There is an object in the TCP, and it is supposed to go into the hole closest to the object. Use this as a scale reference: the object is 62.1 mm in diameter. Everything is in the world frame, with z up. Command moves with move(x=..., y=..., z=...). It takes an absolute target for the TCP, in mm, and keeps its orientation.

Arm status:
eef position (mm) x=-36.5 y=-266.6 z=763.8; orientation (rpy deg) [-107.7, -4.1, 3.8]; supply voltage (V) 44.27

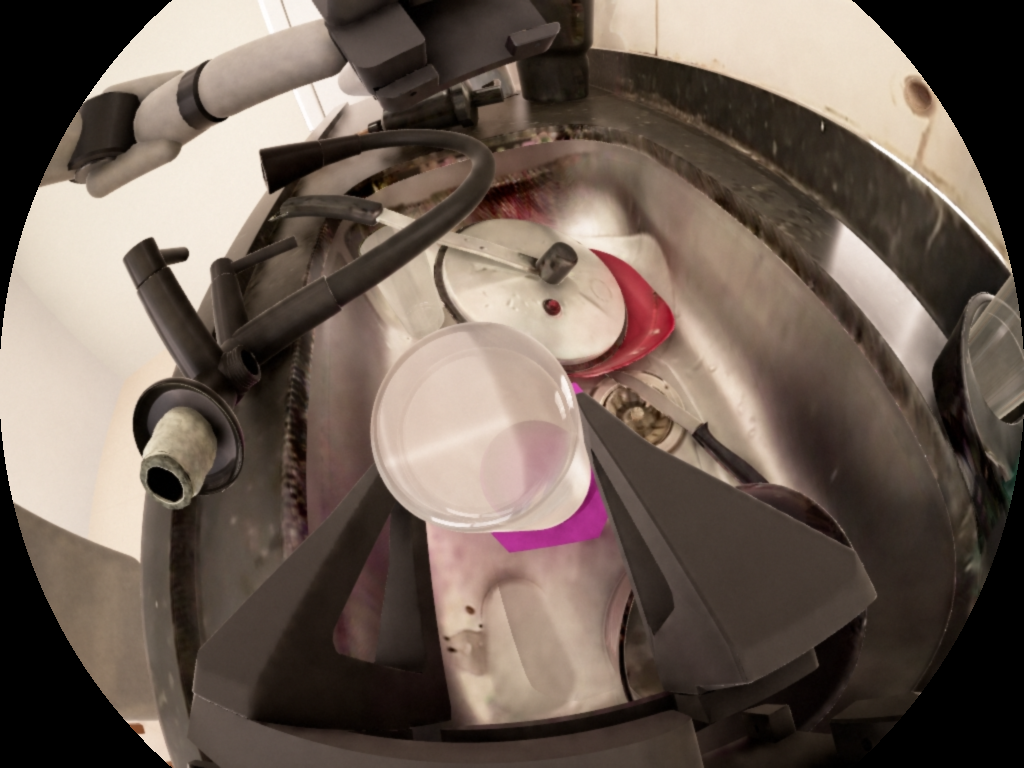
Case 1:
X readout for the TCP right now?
-36.5

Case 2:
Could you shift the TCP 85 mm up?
move(x=-36.5, y=-266.6, z=848.8)

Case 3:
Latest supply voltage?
44.27 V
